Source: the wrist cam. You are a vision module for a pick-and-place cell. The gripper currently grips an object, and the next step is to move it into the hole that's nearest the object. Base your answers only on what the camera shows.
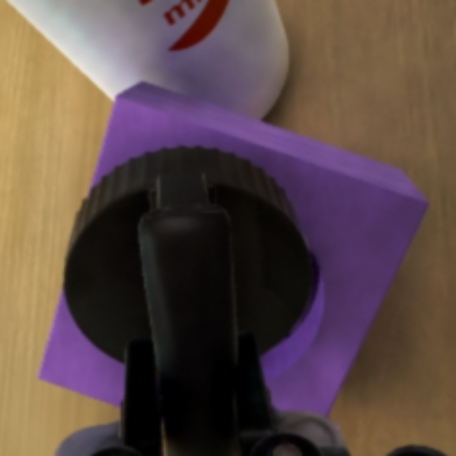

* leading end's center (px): (186,246)
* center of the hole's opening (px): (215,297)
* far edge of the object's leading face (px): (162,329)
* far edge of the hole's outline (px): (192,386)
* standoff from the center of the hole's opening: 11 mm
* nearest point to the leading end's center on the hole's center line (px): (212,313)
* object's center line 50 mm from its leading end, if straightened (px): (157,327)
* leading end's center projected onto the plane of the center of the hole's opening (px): (190,233)

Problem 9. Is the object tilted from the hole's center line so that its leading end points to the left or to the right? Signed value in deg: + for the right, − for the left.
-12.2

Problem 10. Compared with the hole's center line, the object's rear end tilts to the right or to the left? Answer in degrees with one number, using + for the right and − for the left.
12.2

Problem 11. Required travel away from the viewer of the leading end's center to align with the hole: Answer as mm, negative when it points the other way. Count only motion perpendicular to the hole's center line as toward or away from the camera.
20

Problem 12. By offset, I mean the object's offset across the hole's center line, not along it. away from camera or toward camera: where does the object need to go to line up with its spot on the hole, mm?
away from camera, 20 mm

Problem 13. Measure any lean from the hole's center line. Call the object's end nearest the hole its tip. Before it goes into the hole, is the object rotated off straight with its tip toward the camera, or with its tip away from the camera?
It's rotated with its tip toward the camera.

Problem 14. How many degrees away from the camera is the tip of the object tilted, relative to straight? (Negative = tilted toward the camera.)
-11.9°
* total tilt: 17.0°
